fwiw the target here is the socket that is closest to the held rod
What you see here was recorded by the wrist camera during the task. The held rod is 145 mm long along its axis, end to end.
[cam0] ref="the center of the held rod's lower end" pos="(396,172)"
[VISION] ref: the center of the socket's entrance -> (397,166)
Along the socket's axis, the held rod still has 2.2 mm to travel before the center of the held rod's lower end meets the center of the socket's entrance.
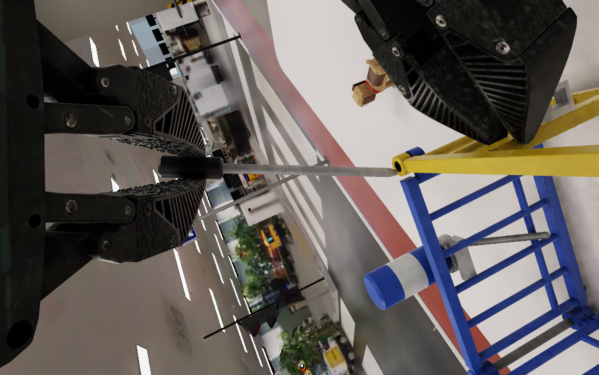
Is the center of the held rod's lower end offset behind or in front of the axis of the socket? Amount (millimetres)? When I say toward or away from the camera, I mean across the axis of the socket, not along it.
0.7 mm behind
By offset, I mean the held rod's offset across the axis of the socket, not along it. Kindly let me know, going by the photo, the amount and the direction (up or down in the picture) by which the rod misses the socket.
Down, 3.1 mm
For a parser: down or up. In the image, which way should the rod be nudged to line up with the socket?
up
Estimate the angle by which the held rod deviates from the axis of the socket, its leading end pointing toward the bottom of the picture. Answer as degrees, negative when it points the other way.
24
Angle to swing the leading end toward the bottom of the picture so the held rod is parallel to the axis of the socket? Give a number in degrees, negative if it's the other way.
-24
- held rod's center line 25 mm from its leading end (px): (360,171)
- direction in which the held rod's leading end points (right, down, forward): [0.98, 0.01, 0.20]
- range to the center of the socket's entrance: 23.5 cm
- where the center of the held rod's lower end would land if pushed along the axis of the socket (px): (399,171)
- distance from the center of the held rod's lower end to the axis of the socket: 3.2 mm
